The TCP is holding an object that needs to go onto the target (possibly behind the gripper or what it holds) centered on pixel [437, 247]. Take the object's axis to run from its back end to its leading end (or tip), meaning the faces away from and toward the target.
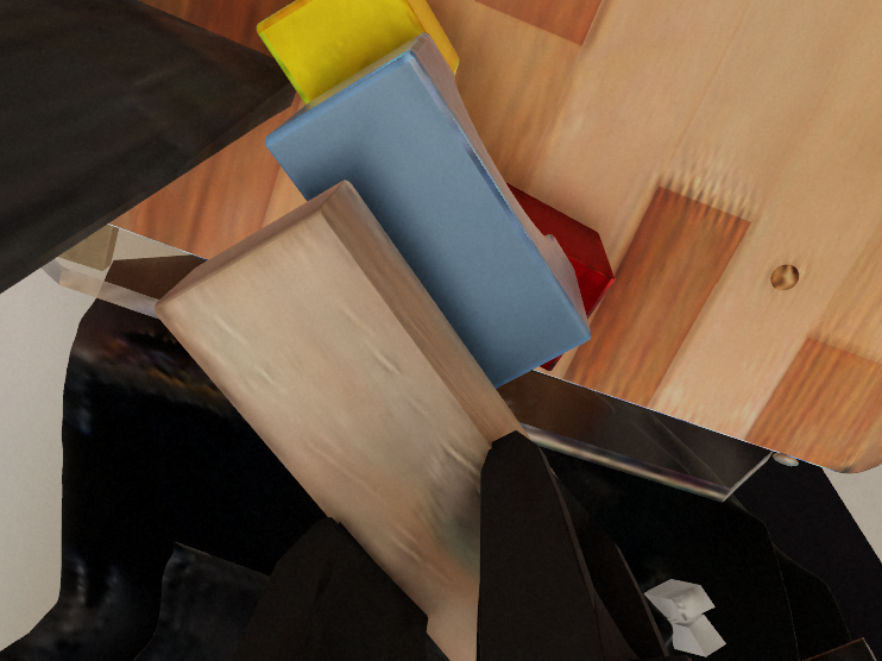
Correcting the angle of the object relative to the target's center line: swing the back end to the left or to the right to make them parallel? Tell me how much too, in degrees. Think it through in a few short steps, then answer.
Leading end at [433, 435]
10 mm back along its center line: [424, 477]
If it were straight, that would be at [428, 477]
The difference has a component of 4.1 px to the left
At about 6.4 px/mm, that's 4.1 / 6.4 = 0.6 mm
Its back end leans asin(0.6 / 10) = 3° that way, so its leading end points to the right
Final answer: 3 deg right

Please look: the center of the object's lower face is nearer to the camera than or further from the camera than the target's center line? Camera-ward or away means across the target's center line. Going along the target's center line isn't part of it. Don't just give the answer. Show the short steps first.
Leading end at [433, 435], target at [437, 247]
Gap along the axis ≈ 12.4 mm
Pushed straight on, it lands at [438, 391]
Its miss has a component of 142.2 px further from the camera
Scale that way ≈ 4.87 px/mm
Offset = 142.2 / 4.87 = 29.2 mm
Final answer: further

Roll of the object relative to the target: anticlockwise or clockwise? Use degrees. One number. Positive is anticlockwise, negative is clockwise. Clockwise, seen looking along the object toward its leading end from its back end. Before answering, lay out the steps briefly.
Across its leading end, its midline runs from [365, 468] to [504, 400]
Matched to the target, that would run from [364, 468] to [505, 401]
So it's rolled about 1° anticlockwise
Final answer: 1
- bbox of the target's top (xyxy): [256, 46, 596, 411]
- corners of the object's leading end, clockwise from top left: [199, 263], [346, 176], [631, 581], [499, 635]
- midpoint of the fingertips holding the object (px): [454, 528]
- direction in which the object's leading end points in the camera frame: [0.03, -0.33, 0.94]
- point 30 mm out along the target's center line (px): [419, 340]
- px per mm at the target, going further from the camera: 5.3
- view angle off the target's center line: 24 deg
